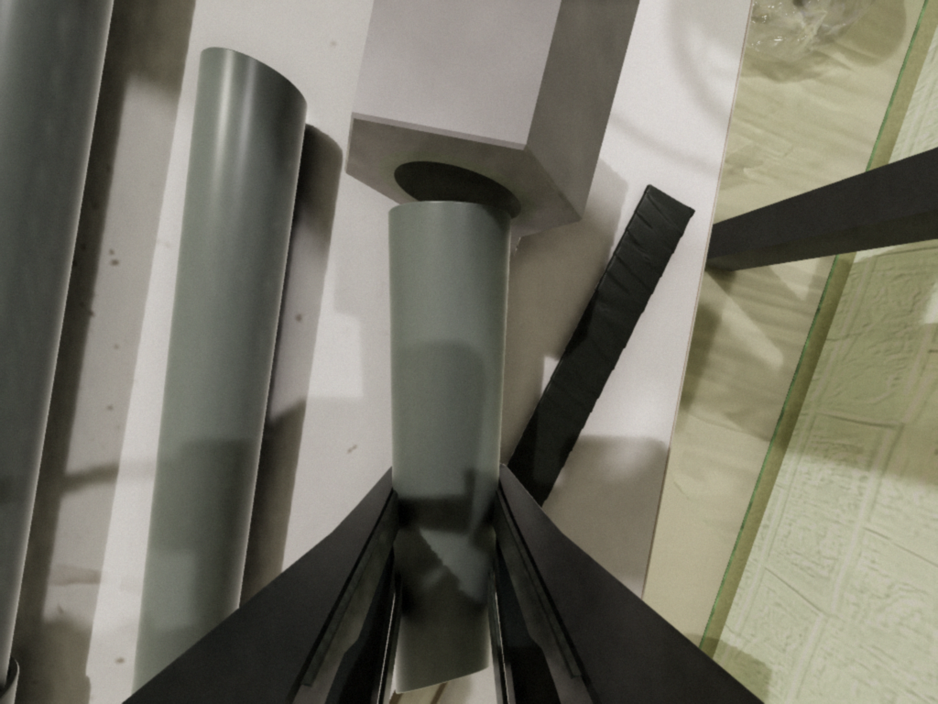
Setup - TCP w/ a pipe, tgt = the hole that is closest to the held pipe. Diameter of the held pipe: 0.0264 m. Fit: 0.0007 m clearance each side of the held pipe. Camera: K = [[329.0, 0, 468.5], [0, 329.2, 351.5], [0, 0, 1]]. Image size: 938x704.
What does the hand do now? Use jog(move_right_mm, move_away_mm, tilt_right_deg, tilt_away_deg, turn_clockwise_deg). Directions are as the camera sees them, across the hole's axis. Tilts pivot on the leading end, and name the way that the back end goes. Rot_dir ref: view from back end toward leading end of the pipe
jog(0.7, -0.2, -13, -4, 0)
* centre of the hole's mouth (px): [458, 196]
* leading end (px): [450, 216]
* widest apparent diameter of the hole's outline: 132 px
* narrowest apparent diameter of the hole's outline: 48 px
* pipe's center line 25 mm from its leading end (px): [448, 331]
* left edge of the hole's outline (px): [394, 177]
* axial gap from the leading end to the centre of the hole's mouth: 4.5 mm
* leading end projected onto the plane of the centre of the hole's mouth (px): [455, 195]
